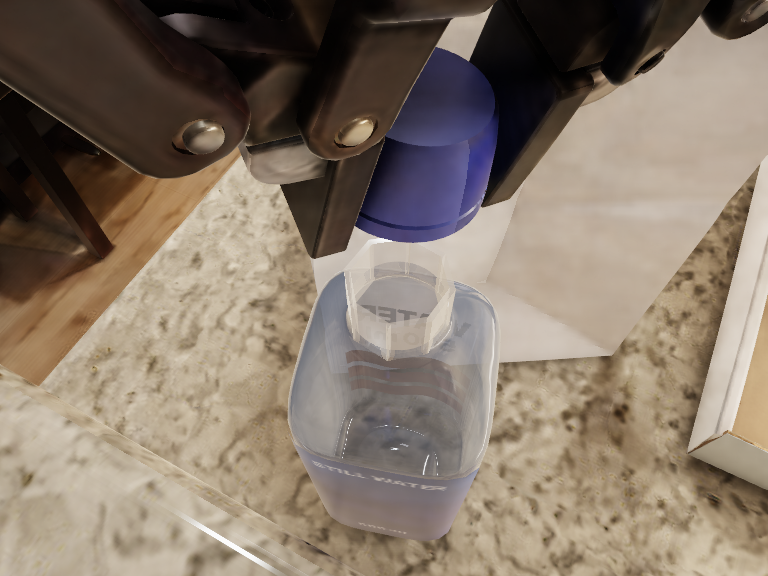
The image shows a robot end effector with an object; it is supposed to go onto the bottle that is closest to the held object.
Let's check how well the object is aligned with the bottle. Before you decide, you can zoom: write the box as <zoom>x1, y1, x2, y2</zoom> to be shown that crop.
<zoom>200, 0, 610, 410</zoom>
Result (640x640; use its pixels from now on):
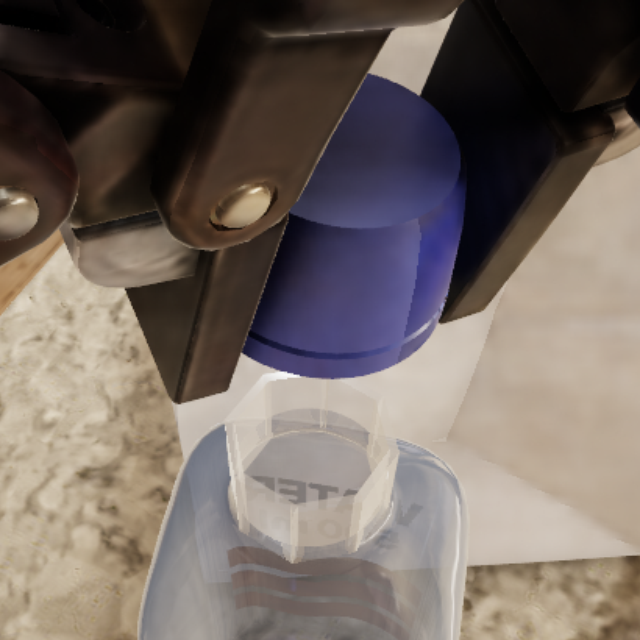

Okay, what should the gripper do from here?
Swing the object's upper end 6° to the left, pivoting on its lower end. Move the object 5 mm toward the viewer. Then guide it straight on.

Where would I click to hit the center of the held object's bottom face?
(317, 281)

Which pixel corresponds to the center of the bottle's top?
(310, 435)

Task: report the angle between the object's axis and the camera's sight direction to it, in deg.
43

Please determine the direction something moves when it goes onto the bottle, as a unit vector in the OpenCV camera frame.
[0.00, 0.51, 0.86]

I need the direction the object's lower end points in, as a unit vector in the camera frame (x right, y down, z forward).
[-0.11, 0.53, 0.84]

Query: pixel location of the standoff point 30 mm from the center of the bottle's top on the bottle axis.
(315, 305)

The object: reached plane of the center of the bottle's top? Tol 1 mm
no

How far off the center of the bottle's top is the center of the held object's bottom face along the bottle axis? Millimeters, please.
29 mm

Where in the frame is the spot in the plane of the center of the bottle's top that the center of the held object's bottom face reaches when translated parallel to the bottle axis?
(312, 409)

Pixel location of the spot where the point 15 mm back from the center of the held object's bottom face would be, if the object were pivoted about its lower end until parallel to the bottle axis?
(320, 191)
